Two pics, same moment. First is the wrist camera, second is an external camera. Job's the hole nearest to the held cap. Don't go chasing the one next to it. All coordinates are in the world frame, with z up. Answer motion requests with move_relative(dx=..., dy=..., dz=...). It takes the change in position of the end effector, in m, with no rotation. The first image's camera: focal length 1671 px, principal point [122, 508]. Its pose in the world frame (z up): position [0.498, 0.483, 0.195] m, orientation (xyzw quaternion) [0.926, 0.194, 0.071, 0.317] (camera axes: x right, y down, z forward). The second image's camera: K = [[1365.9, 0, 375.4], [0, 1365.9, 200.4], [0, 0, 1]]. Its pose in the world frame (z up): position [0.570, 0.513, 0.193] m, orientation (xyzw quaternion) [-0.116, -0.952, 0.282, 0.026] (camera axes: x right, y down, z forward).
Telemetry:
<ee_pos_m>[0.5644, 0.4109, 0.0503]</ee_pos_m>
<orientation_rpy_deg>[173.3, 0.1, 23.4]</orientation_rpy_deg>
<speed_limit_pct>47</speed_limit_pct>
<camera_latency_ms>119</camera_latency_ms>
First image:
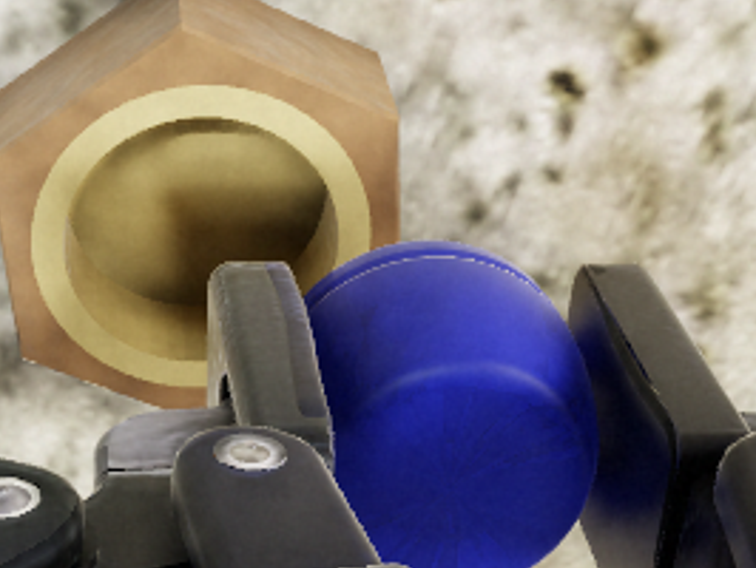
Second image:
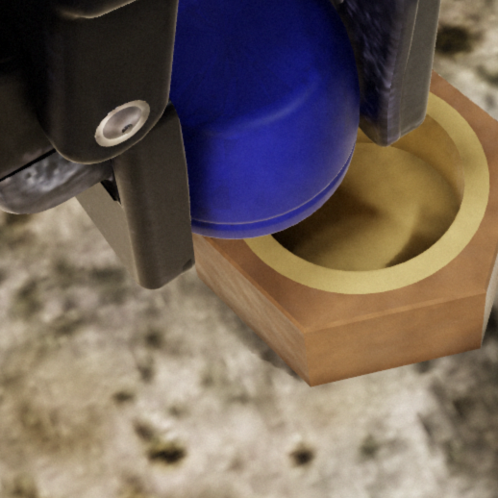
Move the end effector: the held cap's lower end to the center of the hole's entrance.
move_relative(dx=-0.0177, dy=-0.0107, dz=-0.0308)
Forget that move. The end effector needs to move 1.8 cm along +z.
move_relative(dx=0.0000, dy=0.0000, dz=0.0180)
